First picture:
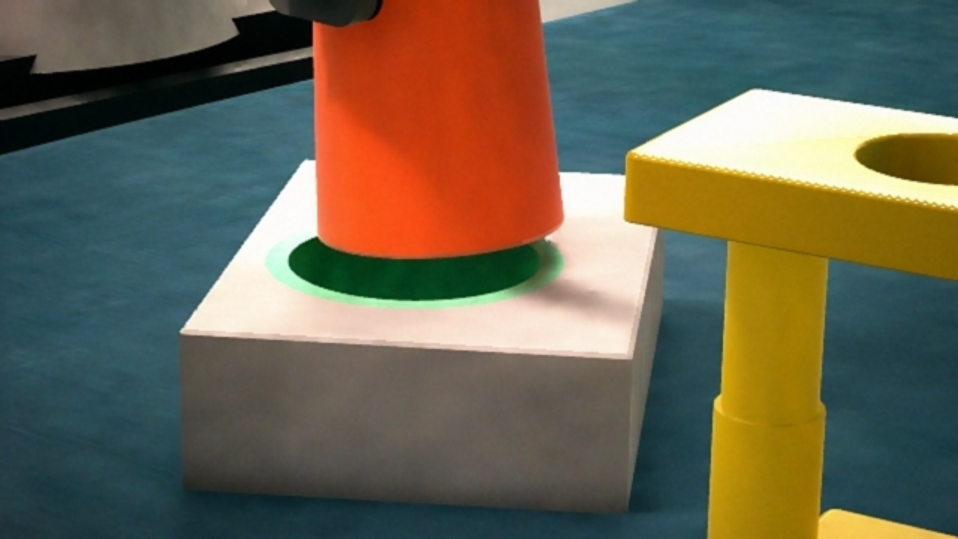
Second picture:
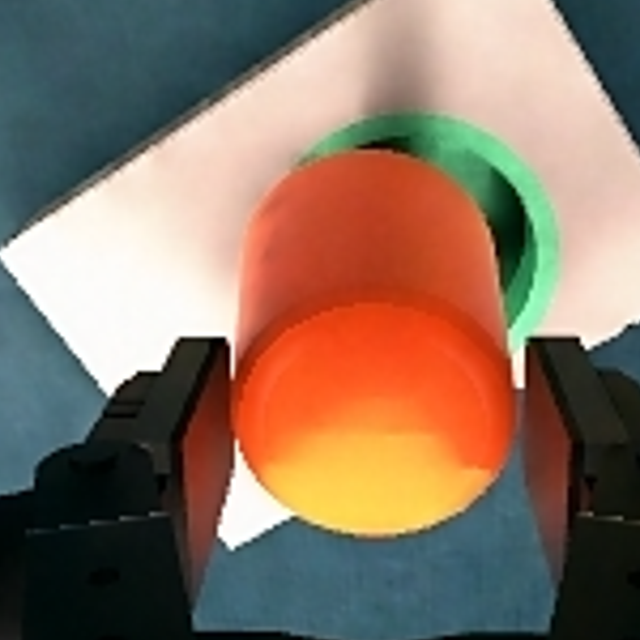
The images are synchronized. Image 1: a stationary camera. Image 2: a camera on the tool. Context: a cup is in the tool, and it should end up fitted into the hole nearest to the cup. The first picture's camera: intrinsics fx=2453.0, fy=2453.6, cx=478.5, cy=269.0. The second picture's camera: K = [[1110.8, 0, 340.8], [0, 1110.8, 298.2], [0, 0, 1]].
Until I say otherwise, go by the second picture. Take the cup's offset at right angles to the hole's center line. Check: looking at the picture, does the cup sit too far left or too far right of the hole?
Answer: Too far left
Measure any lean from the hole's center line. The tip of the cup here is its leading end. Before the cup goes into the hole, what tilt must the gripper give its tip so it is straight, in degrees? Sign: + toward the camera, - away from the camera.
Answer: -5°
